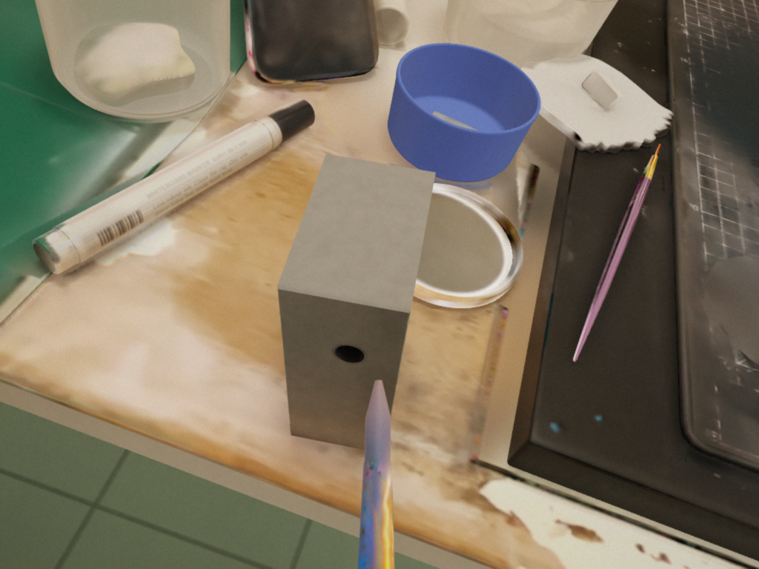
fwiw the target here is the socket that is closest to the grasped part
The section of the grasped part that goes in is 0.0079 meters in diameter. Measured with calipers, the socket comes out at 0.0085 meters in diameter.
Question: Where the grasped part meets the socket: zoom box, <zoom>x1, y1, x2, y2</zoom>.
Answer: <zoom>310, 300, 490, 480</zoom>
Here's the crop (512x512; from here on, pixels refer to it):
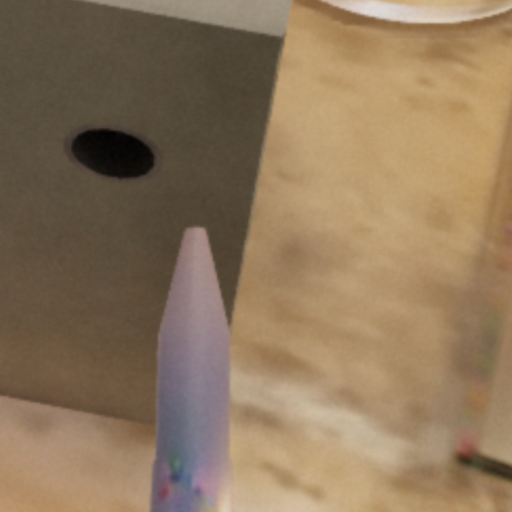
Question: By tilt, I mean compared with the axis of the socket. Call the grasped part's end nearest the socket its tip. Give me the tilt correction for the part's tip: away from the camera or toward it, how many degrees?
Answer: Away from the camera, 14°
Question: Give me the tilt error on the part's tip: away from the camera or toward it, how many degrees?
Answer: Toward the camera, 14°
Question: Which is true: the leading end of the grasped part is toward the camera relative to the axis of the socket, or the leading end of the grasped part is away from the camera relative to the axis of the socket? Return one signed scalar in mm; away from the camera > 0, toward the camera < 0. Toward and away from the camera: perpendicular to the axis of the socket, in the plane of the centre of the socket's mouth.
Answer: -3.7
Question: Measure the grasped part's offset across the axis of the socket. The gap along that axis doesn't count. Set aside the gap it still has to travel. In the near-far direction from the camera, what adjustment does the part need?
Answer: Move it farther from the camera.
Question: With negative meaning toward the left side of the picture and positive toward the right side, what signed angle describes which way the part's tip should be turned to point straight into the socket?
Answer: +11°
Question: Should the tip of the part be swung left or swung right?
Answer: It should be swung right.
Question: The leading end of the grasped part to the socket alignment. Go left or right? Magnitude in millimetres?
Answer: Left, 9.5 mm
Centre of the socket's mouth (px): [113, 154]
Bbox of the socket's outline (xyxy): [71, 129, 154, 178]
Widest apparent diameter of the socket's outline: 86 px
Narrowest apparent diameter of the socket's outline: 46 px
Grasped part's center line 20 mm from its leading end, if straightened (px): [155, 423]
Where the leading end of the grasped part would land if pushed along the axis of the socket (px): [210, 155]
